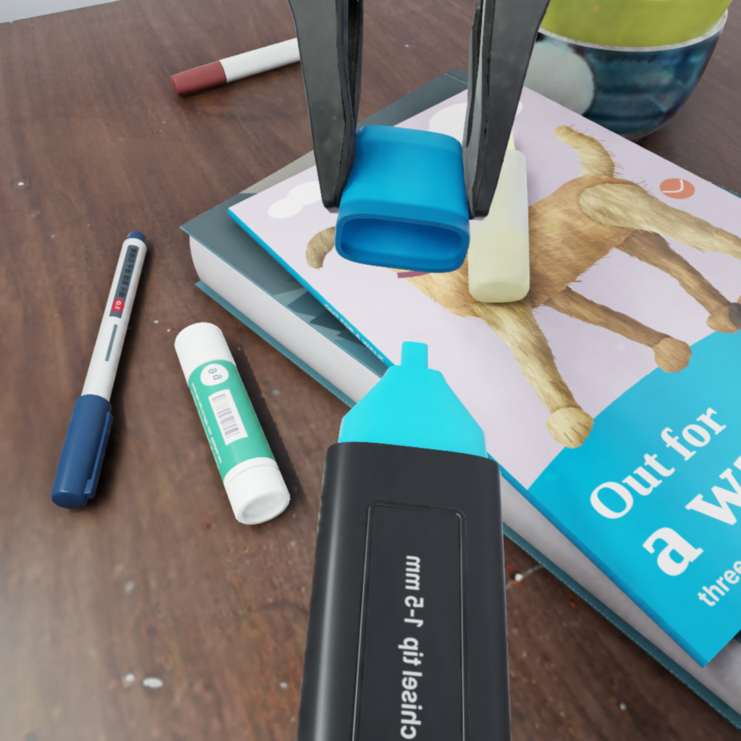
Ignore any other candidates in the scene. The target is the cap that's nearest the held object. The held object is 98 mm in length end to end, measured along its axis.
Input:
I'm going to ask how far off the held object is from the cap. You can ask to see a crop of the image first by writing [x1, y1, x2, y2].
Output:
[220, 140, 570, 490]
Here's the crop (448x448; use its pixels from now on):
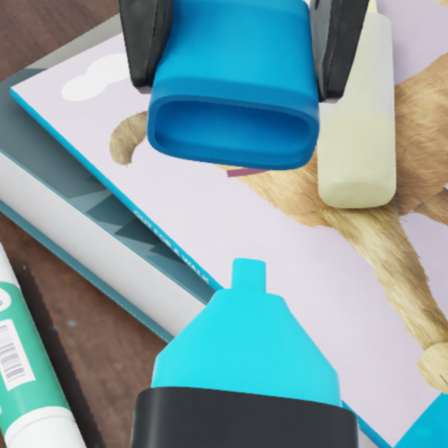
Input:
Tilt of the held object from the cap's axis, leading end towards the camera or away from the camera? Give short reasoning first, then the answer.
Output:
Leading end at x=249, y=259
20 mm back along its center line: x=245, y=382
If it were straight, that would be at x=244, y=379
The difference has a component of 3.5 px away from the camera
At about 4.37 px/mm, that's 3.5 / 4.37 = 0.8 mm
Its rear end leans asin(0.8 / 20) = 2° that way, so its leading end points towards the camera
=> towards
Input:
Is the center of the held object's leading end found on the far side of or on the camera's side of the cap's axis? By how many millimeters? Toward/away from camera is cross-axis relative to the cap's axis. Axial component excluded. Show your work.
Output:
Leading end at x=249, y=259, cap at x=232, y=133
Gap along the axis ≈ 25.5 mm
Pushed straight in, it lands at x=254, y=136
Its miss has a component of 2.1 px away from the camera
Scale that way ≈ 4.87 px/mm
Offset = 2.1 / 4.87 = 0.4 mm
=> 0.4 mm to the far side
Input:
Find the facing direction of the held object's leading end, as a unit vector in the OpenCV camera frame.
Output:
[0.06, -0.80, 0.59]
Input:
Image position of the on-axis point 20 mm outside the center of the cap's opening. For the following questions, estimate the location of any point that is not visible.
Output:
x=226, y=227
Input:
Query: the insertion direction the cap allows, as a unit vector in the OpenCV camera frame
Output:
[0.07, -0.78, 0.62]
